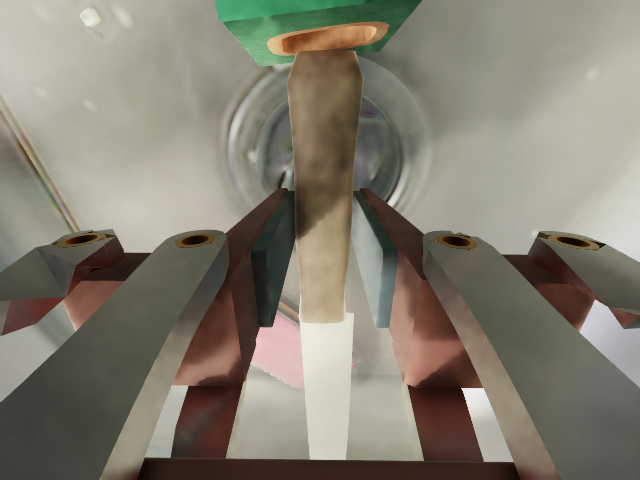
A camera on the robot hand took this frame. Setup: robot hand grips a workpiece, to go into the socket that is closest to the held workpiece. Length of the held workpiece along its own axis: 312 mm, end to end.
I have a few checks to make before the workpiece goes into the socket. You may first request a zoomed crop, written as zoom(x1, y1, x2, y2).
zoom(200, 0, 550, 350)
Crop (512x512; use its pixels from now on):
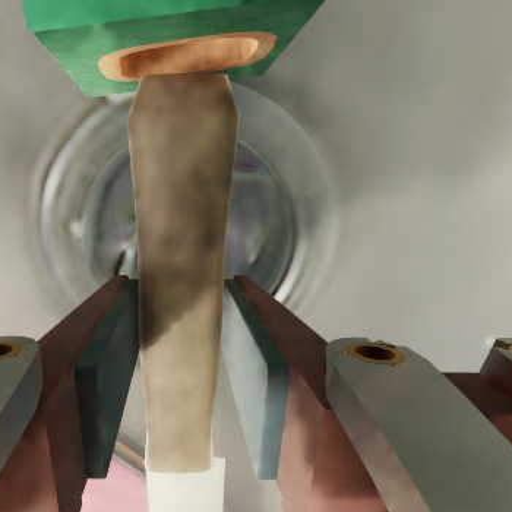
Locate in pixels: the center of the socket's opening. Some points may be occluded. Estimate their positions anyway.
(185, 59)
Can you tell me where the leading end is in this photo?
(184, 72)
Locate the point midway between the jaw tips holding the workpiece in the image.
(180, 313)
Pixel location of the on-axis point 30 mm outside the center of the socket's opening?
(198, 215)
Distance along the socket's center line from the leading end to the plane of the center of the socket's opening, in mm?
1.5 mm
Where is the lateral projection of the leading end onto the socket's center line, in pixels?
(186, 68)
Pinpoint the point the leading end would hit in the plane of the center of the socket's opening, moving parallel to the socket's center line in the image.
(183, 64)
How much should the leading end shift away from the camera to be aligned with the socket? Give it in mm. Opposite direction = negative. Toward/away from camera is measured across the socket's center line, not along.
-2.9
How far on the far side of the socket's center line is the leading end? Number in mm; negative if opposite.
2.9
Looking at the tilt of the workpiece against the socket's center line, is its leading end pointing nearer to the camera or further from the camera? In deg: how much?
2 degrees nearer
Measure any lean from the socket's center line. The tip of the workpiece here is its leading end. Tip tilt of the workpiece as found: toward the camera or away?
As found, the tip is tilted 2° toward the camera.
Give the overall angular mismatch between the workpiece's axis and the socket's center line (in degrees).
7
